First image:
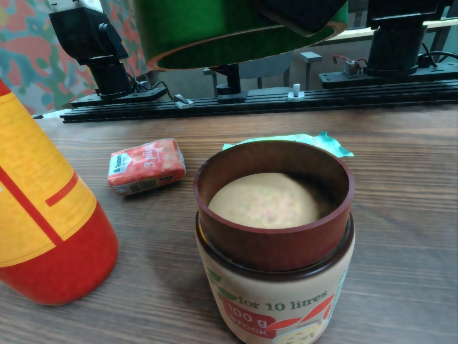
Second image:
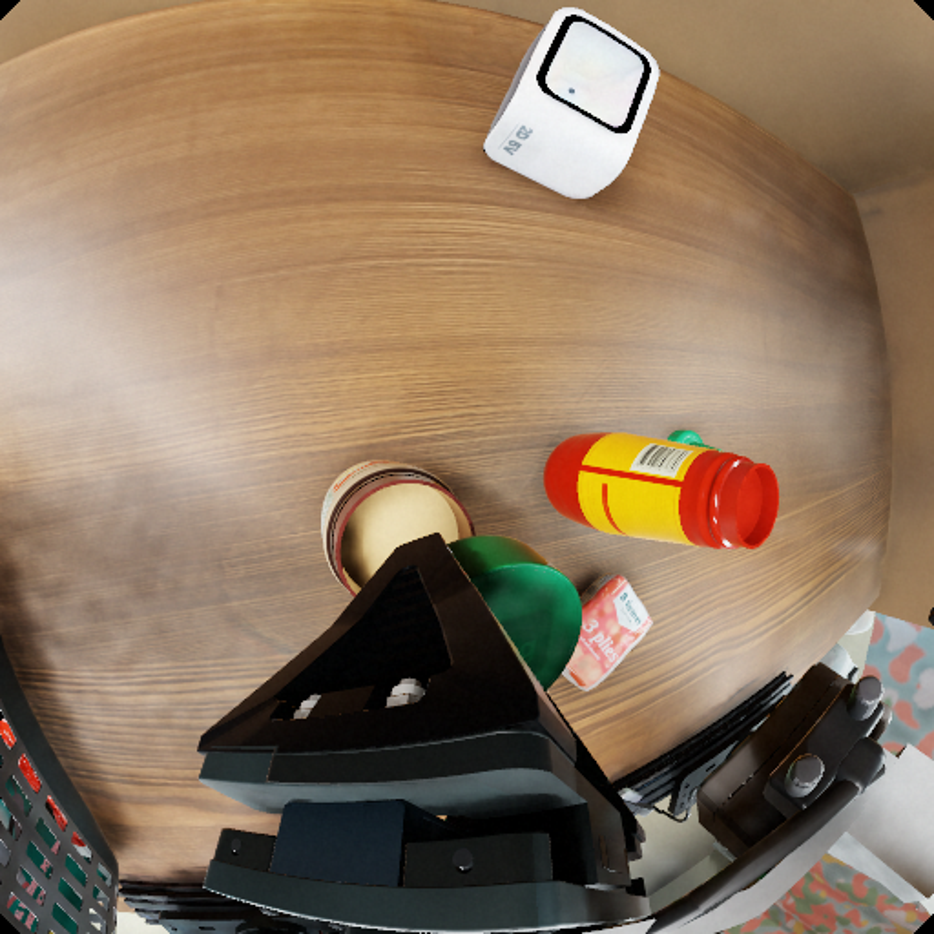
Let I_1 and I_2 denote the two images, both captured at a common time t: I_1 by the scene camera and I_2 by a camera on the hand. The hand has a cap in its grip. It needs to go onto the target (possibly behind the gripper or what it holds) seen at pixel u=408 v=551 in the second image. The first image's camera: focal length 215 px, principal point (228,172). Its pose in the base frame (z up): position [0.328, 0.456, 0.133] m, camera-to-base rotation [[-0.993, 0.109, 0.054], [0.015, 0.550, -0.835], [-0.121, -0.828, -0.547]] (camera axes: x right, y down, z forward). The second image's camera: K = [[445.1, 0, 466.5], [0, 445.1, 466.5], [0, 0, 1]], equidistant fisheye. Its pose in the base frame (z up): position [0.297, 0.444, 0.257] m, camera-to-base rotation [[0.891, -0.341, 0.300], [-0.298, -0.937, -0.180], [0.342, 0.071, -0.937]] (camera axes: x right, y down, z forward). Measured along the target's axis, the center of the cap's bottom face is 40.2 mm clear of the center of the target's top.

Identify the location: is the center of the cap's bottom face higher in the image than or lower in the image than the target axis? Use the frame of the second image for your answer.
lower
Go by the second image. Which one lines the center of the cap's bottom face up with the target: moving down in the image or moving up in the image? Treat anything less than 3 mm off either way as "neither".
up
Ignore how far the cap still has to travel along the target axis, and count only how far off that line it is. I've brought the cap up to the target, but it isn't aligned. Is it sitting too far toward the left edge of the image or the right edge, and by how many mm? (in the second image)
The right edge, 11.5 mm
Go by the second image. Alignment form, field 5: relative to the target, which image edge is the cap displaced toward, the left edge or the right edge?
Right edge
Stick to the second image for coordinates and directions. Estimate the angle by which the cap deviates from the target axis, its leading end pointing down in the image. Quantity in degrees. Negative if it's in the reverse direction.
-11
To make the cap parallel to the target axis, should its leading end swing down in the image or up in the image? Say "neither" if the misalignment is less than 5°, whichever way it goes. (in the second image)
down
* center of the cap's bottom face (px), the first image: (241,53)
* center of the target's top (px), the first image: (268,173)
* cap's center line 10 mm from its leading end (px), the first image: (237,20)
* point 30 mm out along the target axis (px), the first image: (266,93)
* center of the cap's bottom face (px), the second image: (469,624)
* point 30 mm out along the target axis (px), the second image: (427,573)
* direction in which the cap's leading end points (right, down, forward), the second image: [-0.43, -0.25, 0.87]
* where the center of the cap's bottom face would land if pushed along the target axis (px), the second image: (436,587)
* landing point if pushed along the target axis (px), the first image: (249,151)
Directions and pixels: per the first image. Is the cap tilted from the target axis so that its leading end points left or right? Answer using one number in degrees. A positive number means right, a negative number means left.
3
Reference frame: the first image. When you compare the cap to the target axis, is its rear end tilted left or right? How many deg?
3° left
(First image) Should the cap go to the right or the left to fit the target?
It should go to the right.
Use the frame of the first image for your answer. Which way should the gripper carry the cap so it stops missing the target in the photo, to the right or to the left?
It should carry it to the right.
